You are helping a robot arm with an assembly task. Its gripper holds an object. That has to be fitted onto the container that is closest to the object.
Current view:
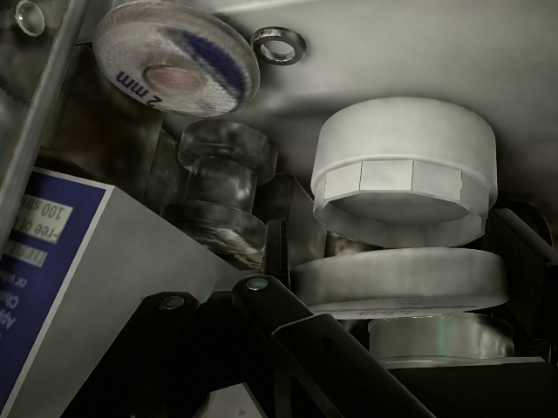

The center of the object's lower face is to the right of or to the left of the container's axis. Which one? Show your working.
Leading end at (389, 268), container at (398, 223)
Gap along the axis ≈ 18.6 mm
Pushed straight on, it lands at (394, 211)
Its miss has a component of 4.7 px to the left
Scale that way ≈ 3.16 px/mm
Offset = 4.7 / 3.16 = 1.5 mm
Answer: left
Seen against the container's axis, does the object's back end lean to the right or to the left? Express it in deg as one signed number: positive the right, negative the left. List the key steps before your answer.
Leading end at (389, 268)
10 mm back along its center line: (393, 301)
If it were straight, that would be at (387, 301)
The difference has a component of 6.0 px to the right
At about 3.46 px/mm, that's 6.0 / 3.46 = 1.7 mm
Its back end leans asin(1.7 / 10) = 10° that way, so its leading end points to the left
Answer: 10
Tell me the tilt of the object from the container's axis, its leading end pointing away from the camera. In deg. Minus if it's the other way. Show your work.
Leading end at (389, 268)
10 mm back along its center line: (393, 301)
If it were straight, that would be at (387, 301)
The difference has a component of 0.6 px further from the camera
At about 0.66 px/mm, that's 0.6 / 0.66 = 0.9 mm
Its back end leans asin(0.9 / 10) = 5° that way, so its leading end points nearer to the camera
Answer: -5
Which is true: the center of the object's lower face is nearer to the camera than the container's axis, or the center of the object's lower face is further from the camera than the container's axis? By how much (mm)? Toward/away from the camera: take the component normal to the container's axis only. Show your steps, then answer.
Leading end at (389, 268), container at (398, 223)
Gap along the axis ≈ 18.6 mm
Pushed straight on, it lands at (394, 211)
Its miss has a component of 11.7 px nearer to the camera
Scale that way ≈ 1.07 px/mm
Offset = 11.7 / 1.07 = 10.9 mm
Answer: 10.9 mm nearer
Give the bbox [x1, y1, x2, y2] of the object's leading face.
[284, 246, 503, 283]
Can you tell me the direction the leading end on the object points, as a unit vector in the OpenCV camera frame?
[-0.04, -0.96, 0.28]
